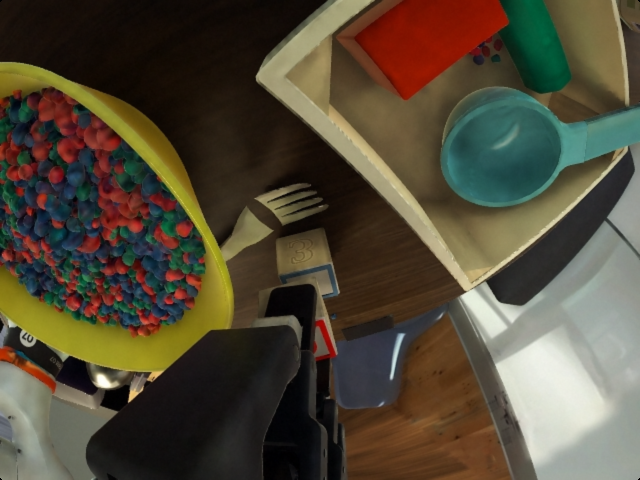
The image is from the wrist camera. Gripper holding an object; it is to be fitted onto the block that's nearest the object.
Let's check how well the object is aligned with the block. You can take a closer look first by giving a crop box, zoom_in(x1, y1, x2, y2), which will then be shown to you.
zoom_in(210, 210, 360, 360)
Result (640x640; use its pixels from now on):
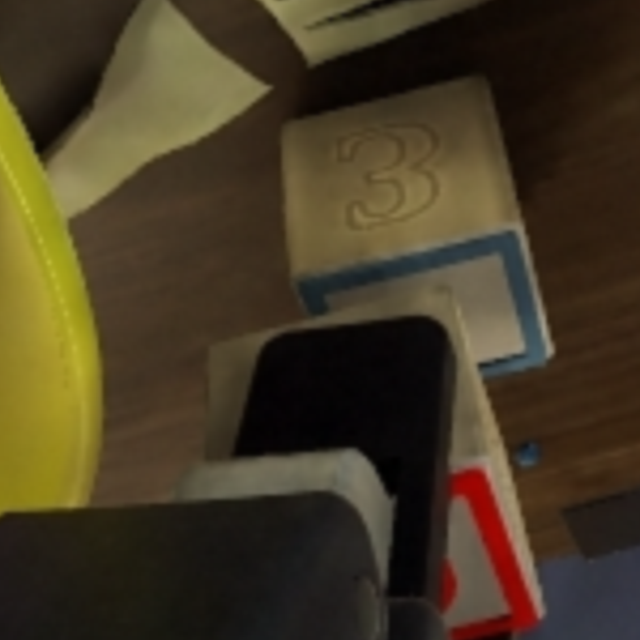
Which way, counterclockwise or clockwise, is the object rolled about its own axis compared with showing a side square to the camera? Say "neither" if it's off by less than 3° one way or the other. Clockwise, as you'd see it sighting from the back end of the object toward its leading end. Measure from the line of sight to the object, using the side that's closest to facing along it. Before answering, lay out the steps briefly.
Across its leading end, its midline runs from (249, 428) to (478, 366)
Square to the camera, that would run from (243, 410) to (481, 384)
So it's rolled about 12° counterclockwise
Answer: counterclockwise
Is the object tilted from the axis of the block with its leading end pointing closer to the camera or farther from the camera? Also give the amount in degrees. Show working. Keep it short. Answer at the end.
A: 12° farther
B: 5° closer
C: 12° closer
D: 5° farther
If it were straight, the object would be seen about 55° from end-on
It's seen about 43° from end-on
Its back end leans 55 - 43 = 12° closer to the camera, so its leading end points farther from the camera
Answer: A
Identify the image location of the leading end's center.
(362, 398)
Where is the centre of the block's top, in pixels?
(430, 328)
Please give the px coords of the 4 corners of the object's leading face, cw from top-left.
(205, 342), (448, 275), (504, 446), (288, 502)
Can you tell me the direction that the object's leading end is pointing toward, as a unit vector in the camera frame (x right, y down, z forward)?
[-0.15, -0.50, 0.85]
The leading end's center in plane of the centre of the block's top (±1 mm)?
no
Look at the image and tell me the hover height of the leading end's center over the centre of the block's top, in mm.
10.1 mm
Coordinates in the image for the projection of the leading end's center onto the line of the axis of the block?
(440, 391)
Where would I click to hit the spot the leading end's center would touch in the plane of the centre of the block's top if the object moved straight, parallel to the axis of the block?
(355, 335)
